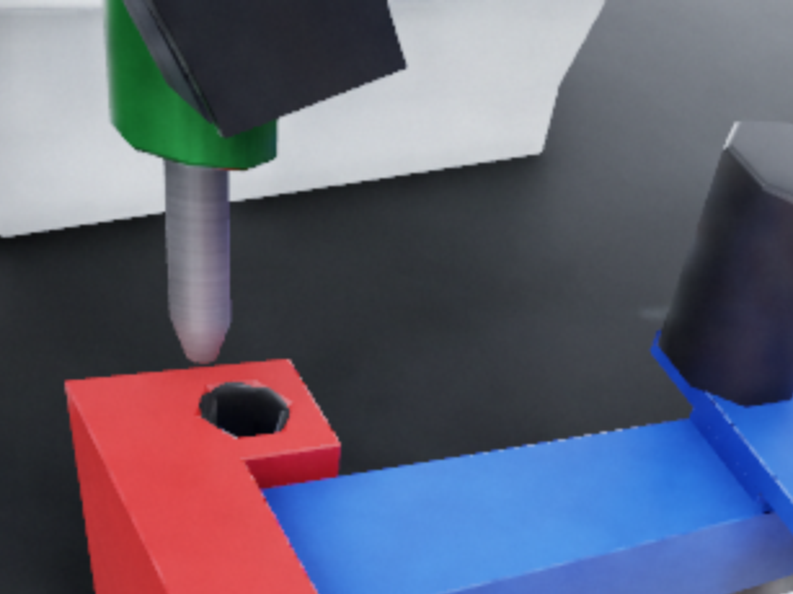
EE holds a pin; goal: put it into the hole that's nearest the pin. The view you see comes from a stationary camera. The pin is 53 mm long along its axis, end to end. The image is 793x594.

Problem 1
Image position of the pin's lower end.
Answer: (201, 359)
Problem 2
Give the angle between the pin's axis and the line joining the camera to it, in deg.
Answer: 64 degrees
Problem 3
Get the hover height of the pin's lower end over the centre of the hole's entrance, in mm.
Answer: 2.6 mm
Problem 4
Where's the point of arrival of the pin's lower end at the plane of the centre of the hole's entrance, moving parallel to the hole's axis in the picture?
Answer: (201, 376)
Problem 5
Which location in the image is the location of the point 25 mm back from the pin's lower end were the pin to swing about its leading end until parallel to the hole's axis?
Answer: (195, 163)
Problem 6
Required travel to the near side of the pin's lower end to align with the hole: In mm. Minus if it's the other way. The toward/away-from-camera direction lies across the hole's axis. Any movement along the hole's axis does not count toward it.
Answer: +5.1
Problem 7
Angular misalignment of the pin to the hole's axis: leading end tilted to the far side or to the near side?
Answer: near side
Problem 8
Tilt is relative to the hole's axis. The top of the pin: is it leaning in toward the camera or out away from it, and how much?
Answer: Out away from the camera, 14 degrees
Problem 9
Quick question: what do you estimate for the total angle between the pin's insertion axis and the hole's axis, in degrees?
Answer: 14 degrees
